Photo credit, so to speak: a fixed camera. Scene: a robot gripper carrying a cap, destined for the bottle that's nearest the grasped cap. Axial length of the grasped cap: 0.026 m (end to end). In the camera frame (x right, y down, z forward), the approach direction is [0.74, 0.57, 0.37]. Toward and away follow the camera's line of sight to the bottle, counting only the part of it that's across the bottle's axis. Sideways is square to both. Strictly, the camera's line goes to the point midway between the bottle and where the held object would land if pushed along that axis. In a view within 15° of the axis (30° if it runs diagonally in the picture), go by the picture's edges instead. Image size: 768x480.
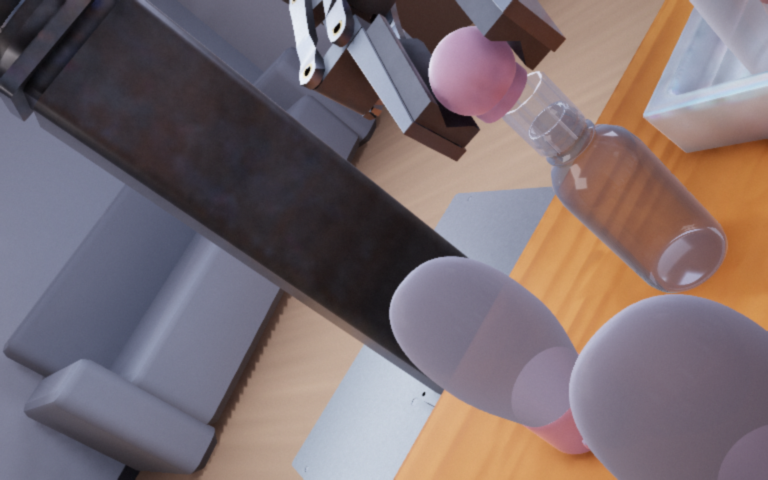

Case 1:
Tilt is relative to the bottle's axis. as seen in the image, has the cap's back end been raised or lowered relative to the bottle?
it's been lowered.
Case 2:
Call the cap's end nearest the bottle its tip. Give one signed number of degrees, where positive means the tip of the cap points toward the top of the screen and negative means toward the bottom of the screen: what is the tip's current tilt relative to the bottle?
7
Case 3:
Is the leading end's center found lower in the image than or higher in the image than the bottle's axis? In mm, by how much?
lower, 3.8 mm
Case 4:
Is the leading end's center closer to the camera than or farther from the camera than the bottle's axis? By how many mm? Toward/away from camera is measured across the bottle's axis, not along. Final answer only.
closer, 4.7 mm
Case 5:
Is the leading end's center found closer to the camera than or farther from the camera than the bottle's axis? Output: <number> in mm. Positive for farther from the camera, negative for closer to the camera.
-4.7
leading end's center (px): [504, 96]
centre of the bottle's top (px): [520, 93]
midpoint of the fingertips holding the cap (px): [480, 83]
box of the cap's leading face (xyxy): [482, 68, 527, 123]
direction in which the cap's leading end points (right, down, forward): [0.80, 0.46, 0.39]
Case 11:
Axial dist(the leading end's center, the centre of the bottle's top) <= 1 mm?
no
